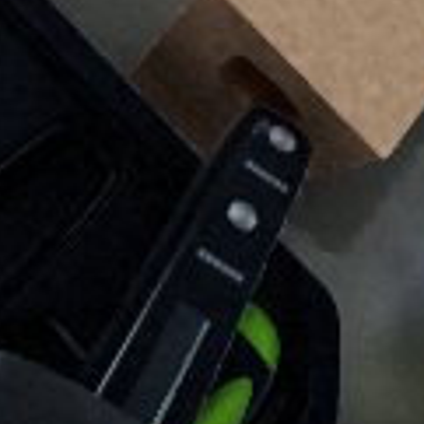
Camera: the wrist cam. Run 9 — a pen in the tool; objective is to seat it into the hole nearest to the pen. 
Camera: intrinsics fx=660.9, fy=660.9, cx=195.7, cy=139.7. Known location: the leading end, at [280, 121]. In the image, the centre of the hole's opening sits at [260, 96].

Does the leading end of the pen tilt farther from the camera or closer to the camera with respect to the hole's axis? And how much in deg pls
Closer, 2 degrees
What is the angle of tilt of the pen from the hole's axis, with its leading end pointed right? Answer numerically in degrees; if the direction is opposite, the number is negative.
-12
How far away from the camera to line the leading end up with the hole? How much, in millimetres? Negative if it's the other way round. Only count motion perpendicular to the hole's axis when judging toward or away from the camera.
3.3
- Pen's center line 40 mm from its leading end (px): [169, 333]
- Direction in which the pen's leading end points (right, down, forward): [0.47, -0.81, 0.35]
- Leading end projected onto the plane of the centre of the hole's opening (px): [290, 109]
